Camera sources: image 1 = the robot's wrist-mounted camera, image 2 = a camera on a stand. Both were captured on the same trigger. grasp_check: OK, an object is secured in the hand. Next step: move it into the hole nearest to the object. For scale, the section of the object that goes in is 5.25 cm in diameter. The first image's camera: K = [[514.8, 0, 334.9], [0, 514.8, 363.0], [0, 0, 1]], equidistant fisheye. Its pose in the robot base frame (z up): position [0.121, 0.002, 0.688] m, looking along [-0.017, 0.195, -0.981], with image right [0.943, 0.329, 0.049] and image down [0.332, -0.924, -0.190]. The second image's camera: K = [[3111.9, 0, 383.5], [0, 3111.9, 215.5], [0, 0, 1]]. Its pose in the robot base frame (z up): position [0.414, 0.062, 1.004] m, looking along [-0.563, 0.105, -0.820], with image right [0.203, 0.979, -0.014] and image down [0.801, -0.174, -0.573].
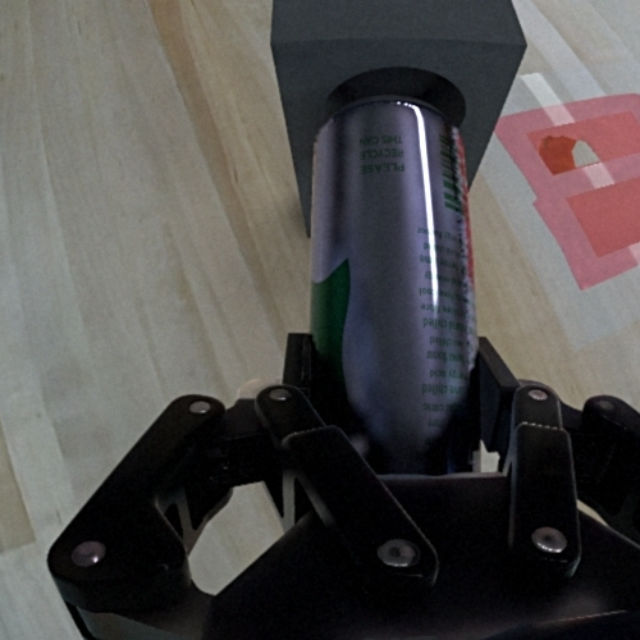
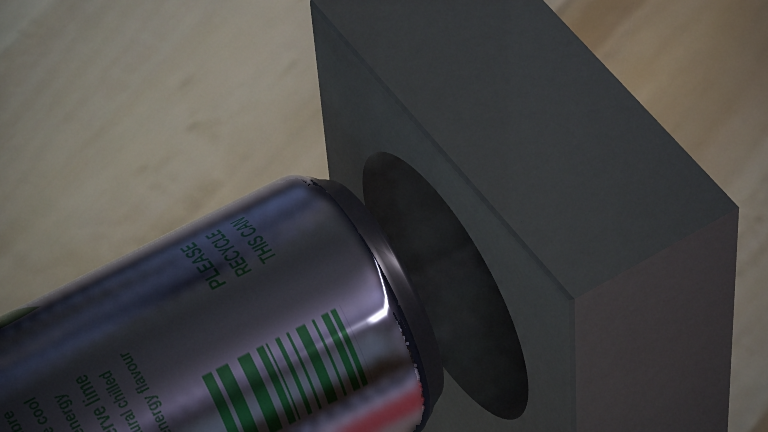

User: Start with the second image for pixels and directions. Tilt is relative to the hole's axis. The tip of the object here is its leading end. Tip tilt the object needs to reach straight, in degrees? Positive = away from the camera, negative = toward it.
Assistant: +2°
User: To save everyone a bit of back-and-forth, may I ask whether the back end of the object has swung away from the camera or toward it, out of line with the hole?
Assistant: Away
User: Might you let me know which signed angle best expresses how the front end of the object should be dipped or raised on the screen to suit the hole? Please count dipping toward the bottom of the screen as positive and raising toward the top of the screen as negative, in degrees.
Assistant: -2°
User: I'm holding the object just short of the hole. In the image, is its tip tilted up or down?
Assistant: Down
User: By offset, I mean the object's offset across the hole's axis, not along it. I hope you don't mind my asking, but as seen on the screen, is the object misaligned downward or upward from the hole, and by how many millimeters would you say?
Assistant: Upward, 4.8 mm
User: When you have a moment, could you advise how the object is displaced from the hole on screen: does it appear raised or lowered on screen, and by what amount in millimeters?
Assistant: Raised, 4.8 mm
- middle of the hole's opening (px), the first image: (394, 115)
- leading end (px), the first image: (387, 131)
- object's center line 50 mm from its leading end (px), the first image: (391, 258)
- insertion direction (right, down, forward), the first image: [-0.03, -0.98, 0.19]
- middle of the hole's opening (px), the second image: (443, 286)
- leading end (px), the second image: (383, 289)
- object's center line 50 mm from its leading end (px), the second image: (138, 413)
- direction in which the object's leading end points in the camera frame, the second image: [0.86, -0.43, 0.26]
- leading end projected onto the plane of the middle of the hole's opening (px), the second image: (431, 262)
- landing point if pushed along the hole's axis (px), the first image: (385, 109)
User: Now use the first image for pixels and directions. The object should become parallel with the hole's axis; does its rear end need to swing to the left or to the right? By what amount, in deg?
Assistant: right, 3°
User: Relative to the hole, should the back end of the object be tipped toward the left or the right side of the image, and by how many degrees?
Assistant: Toward the right side, 3 degrees
